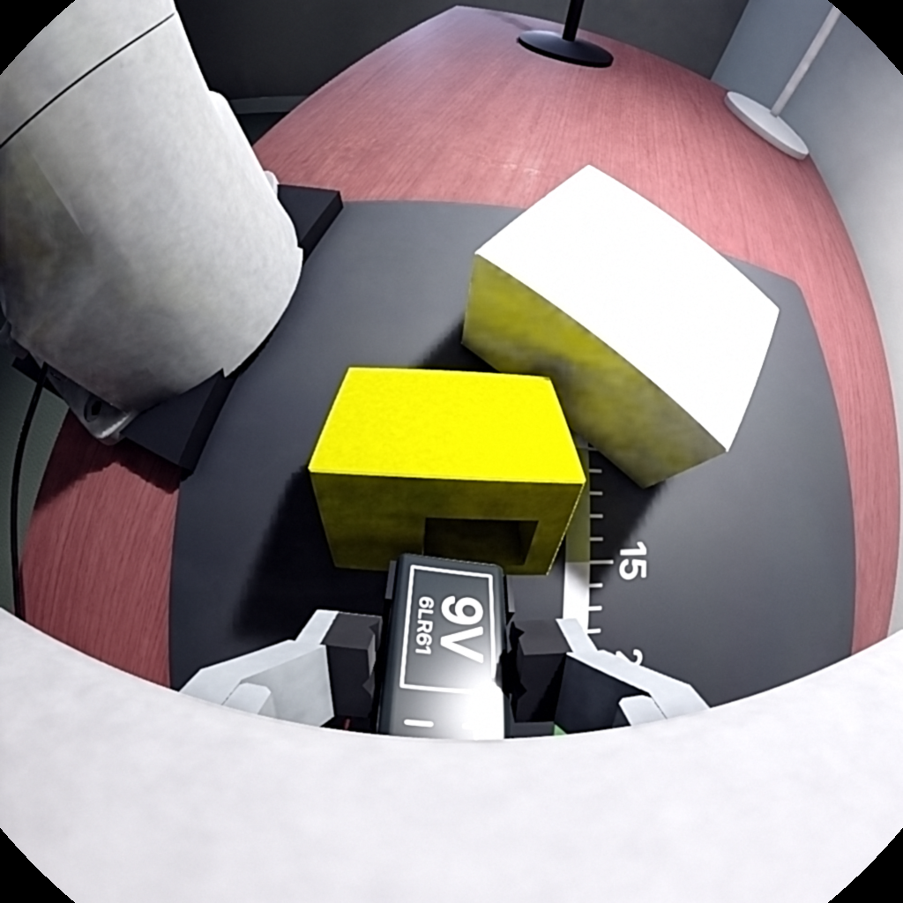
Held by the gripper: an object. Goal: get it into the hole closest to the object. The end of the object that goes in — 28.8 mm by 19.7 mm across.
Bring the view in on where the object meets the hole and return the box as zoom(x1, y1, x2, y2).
zoom(220, 430, 580, 790)
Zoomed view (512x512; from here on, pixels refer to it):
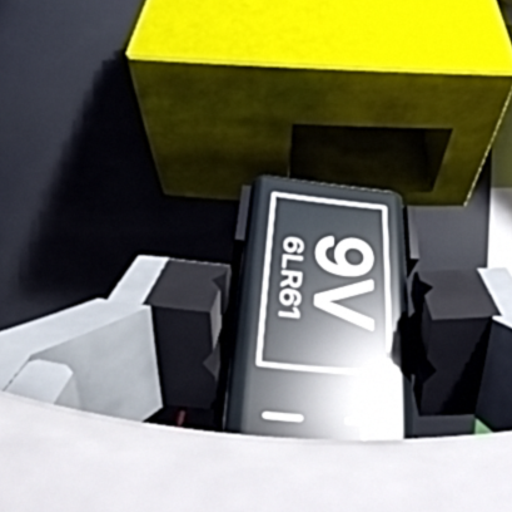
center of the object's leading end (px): (320, 205)
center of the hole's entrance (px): (366, 161)
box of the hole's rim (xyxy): [288, 123, 453, 192]
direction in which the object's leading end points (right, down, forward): [0.02, -0.65, 0.76]
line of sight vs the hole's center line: 54 deg
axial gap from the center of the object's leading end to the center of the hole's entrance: 11.3 mm
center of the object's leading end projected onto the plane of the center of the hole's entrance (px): (321, 156)
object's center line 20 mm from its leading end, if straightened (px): (318, 306)
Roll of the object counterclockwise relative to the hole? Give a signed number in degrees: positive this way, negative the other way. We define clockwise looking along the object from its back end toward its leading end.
-8
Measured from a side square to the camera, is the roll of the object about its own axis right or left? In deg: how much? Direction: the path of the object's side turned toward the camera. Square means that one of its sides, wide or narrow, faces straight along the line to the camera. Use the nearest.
9 deg right
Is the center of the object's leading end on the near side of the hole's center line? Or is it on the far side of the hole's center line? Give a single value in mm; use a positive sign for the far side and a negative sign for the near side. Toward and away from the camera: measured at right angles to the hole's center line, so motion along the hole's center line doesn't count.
-2.0
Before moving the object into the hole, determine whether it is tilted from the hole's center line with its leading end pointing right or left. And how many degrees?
1 deg right
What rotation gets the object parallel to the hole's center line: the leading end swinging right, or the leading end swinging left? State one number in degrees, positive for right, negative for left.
-1
